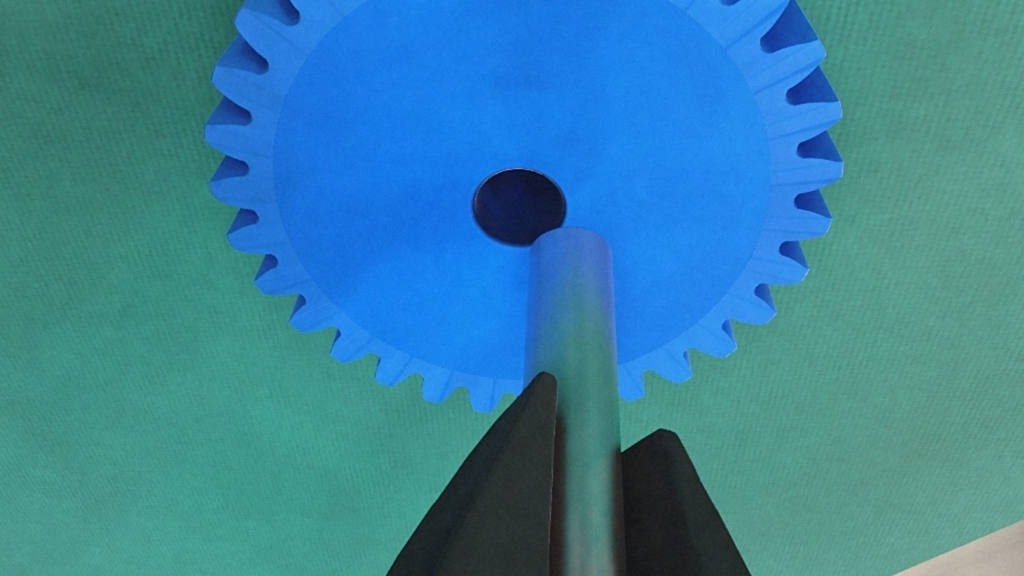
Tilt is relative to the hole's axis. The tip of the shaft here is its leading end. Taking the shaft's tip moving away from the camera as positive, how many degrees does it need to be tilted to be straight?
9°
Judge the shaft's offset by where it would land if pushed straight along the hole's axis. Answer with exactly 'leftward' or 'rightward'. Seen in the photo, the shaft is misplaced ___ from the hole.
rightward
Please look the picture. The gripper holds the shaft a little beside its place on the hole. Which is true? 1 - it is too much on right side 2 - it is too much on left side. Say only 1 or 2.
1
